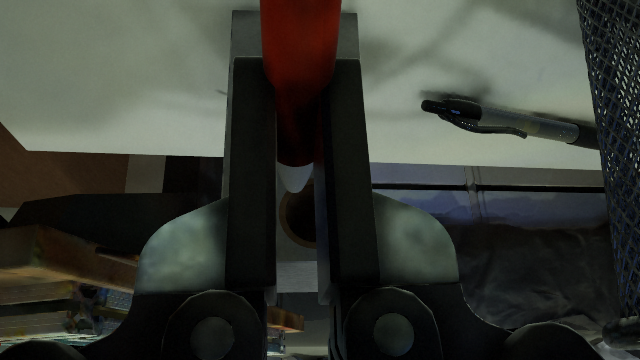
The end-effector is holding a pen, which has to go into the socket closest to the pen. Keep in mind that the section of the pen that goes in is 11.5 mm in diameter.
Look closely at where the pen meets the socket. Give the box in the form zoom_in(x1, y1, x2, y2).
zoom_in(170, 90, 410, 330)
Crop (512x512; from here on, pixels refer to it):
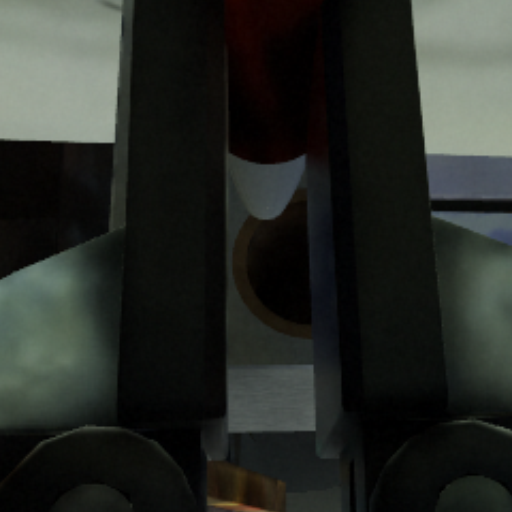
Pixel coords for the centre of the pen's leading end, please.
(265, 204)
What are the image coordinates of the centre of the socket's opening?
(311, 261)
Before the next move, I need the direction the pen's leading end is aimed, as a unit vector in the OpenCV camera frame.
[-0.06, 0.52, 0.85]
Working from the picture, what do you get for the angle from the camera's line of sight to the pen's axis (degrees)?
31°
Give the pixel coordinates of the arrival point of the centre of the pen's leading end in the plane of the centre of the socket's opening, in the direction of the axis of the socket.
(262, 273)
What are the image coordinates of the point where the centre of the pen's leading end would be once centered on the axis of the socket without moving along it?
(323, 190)
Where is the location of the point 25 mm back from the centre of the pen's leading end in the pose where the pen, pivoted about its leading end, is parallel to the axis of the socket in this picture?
(268, 92)
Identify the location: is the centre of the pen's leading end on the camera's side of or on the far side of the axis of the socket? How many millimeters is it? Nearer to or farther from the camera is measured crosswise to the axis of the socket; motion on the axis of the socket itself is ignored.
Camera's side, 2 mm
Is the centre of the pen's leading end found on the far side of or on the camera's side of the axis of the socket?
Camera's side
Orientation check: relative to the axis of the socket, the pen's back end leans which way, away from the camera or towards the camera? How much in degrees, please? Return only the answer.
Away, 9°
